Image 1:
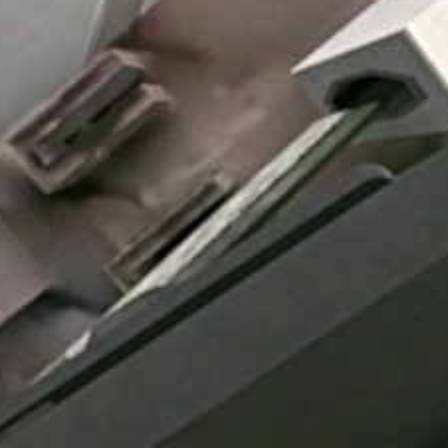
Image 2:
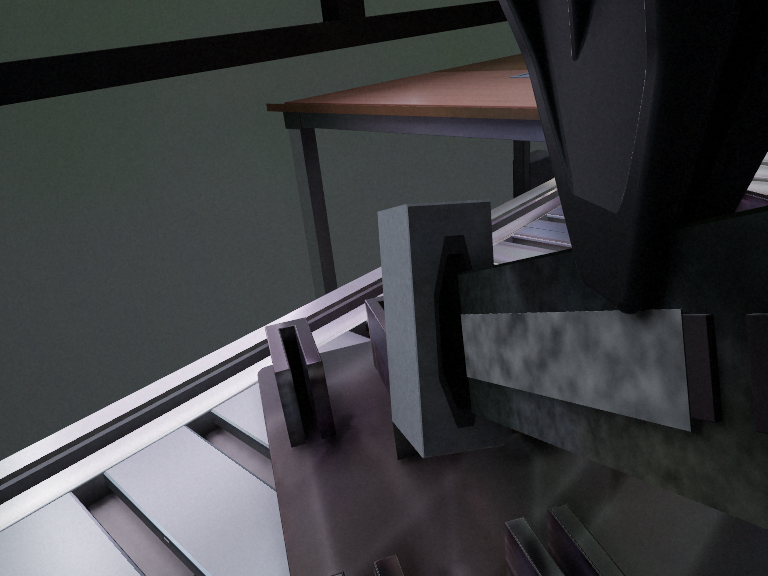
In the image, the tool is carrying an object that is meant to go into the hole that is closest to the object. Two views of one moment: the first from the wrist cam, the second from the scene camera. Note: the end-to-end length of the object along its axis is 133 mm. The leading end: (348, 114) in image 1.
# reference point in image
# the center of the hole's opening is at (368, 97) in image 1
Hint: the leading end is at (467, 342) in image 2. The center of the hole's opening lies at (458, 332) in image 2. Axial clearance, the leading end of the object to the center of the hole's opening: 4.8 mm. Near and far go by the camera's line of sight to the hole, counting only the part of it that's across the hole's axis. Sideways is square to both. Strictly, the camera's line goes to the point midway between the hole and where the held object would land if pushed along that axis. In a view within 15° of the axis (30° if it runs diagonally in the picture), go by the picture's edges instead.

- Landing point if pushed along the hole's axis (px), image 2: (460, 339)
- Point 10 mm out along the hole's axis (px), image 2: (474, 339)
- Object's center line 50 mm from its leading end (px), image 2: (596, 354)
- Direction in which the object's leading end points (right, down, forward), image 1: [0.71, -0.64, 0.29]
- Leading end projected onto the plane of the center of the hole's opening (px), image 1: (365, 99)
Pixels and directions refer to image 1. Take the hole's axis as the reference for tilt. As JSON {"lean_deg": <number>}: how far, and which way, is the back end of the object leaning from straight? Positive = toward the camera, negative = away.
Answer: {"lean_deg": 6}
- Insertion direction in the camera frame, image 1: [0.76, -0.62, 0.18]
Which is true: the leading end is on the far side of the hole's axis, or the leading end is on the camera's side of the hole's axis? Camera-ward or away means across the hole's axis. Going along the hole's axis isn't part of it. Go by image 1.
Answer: Far side
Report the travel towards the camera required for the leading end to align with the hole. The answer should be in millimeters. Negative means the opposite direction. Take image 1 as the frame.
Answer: 1.5
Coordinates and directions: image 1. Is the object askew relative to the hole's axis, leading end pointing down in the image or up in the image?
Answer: Up
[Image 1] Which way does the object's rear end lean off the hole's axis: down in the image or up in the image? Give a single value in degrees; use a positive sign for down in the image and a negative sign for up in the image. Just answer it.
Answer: 3
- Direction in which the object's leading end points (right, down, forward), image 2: [-0.24, 0.05, 0.97]
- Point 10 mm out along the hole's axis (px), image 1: (330, 129)
